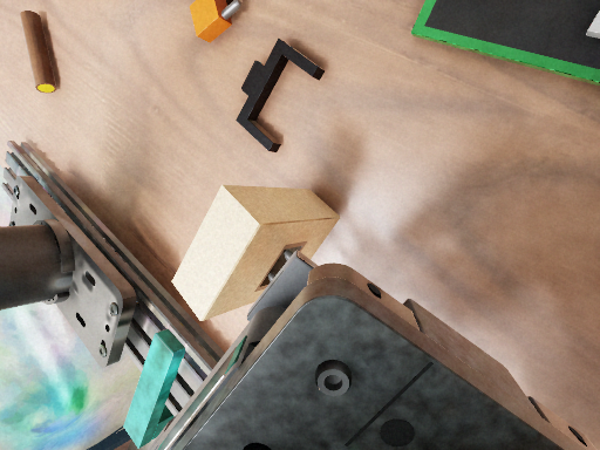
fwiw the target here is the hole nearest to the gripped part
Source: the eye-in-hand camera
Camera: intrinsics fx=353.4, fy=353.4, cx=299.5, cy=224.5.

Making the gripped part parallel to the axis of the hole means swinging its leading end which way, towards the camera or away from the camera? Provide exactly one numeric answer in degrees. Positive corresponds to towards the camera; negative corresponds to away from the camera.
2

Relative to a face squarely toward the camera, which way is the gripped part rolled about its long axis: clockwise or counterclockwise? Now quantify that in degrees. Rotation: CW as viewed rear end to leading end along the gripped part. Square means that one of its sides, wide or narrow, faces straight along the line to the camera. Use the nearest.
counterclockwise, 26 degrees

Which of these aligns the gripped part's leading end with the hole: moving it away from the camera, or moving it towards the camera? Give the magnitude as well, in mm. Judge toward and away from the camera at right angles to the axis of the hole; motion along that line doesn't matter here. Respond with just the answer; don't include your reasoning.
away, 9.3 mm

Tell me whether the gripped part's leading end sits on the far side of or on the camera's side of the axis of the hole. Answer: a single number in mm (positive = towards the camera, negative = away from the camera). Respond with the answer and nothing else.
9.3
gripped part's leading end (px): [278, 263]
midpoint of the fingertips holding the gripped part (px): [321, 309]
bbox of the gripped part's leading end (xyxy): [267, 248, 289, 277]
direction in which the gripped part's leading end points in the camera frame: [-0.65, -0.63, 0.43]
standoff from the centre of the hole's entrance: 1.3 mm
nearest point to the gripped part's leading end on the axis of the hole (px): [282, 267]
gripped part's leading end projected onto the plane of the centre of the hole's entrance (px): [276, 261]
